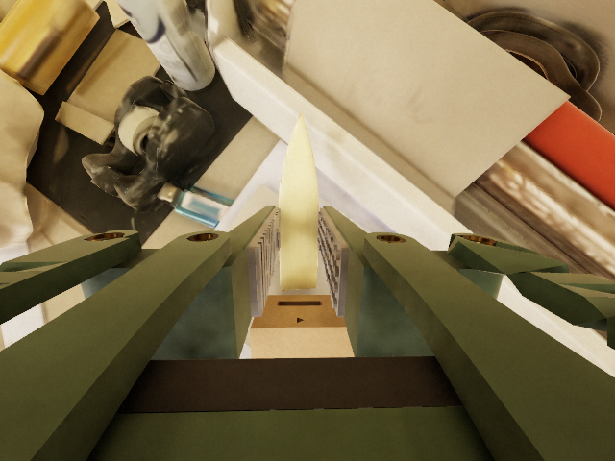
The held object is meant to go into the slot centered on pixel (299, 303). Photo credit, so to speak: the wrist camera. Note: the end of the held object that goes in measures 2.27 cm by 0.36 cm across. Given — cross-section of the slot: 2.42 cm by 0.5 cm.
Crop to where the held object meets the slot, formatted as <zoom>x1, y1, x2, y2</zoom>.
<zoom>220, 150, 420, 350</zoom>
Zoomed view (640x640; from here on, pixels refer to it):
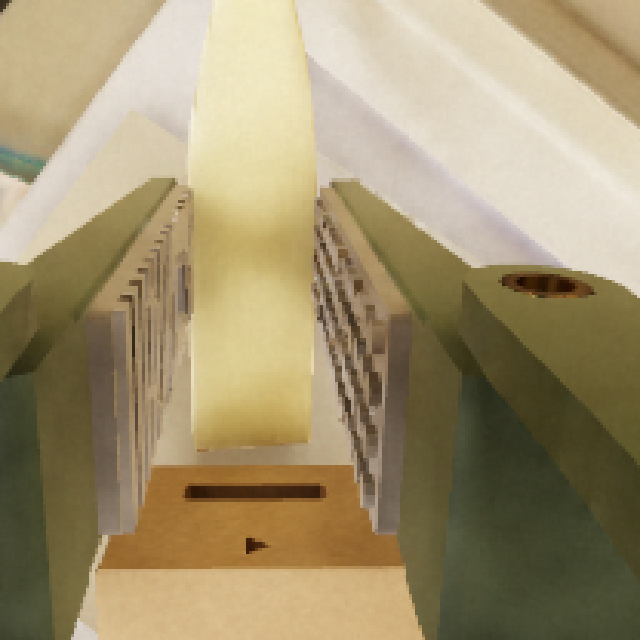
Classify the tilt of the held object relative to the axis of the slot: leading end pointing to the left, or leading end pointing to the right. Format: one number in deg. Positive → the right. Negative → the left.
0
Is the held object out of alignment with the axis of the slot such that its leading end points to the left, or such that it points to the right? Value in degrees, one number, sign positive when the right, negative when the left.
0
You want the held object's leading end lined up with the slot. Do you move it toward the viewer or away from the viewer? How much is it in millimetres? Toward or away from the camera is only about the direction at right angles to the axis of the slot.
Toward, 16 mm
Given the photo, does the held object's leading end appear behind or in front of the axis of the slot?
Behind
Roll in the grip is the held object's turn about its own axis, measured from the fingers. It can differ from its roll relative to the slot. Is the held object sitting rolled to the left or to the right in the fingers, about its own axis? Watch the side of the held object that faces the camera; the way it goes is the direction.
Right
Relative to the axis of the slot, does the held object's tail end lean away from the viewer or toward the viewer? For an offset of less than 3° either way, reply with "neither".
neither
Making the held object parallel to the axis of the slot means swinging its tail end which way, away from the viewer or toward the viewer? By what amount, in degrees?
Away, 2°
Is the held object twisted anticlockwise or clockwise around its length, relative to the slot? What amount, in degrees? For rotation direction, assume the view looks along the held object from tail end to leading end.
Anticlockwise, 9°
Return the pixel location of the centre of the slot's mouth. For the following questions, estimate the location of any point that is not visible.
[255, 492]
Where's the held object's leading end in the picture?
[251, 445]
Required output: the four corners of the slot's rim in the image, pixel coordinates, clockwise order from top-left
[185, 484], [325, 484], [328, 499], [181, 500]
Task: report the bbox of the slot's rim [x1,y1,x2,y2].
[181, 484, 328, 500]
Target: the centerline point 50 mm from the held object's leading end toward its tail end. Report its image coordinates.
[252, 185]
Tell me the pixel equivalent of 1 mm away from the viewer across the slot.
3.1
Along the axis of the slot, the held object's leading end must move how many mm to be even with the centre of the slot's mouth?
0 mm
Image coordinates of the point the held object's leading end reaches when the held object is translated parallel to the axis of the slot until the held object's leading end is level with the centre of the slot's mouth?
[251, 447]
